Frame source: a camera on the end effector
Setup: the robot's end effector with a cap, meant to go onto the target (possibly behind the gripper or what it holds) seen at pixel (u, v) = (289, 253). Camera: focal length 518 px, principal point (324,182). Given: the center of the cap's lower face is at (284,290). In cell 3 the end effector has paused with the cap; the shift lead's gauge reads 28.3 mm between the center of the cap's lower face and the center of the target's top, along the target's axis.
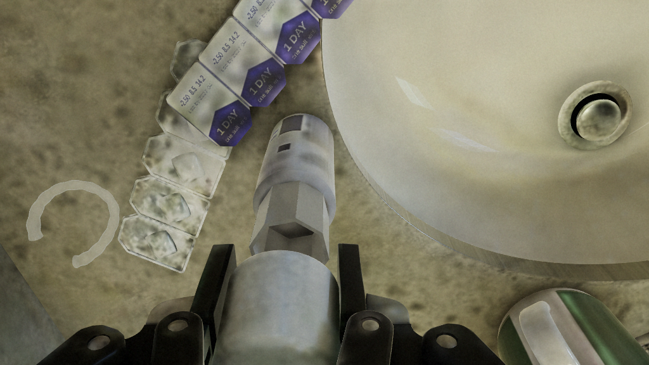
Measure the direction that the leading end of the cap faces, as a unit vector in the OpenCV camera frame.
[0.01, -0.50, 0.87]
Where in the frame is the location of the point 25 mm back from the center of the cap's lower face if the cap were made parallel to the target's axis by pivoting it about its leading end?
(277,345)
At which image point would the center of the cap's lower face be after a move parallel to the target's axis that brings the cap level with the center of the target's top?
(289,243)
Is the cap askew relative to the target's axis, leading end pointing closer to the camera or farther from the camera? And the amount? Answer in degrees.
closer, 5 deg
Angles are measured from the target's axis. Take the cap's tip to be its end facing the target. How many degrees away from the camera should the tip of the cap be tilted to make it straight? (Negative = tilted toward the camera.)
5°
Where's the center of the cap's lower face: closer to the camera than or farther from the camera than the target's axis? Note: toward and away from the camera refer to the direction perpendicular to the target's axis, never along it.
closer
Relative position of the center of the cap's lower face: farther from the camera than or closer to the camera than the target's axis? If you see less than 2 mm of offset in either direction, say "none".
closer
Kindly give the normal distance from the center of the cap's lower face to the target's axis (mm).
4.3 mm
